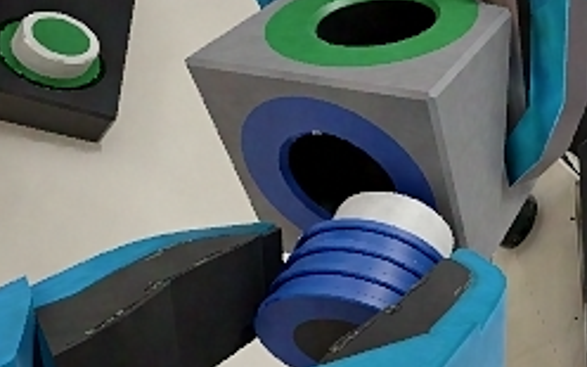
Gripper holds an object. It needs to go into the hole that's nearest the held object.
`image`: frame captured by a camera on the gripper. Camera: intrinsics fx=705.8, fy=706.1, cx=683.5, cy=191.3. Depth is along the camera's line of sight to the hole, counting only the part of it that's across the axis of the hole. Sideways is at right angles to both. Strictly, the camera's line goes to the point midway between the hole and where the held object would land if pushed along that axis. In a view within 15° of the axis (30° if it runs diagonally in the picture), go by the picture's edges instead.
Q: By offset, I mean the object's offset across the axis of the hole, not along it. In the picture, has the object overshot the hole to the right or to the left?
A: It has overshot to the right.
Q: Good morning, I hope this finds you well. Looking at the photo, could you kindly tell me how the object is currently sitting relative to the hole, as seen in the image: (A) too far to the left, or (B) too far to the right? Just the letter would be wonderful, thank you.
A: B
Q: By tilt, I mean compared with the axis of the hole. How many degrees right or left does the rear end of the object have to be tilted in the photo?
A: 10° left.
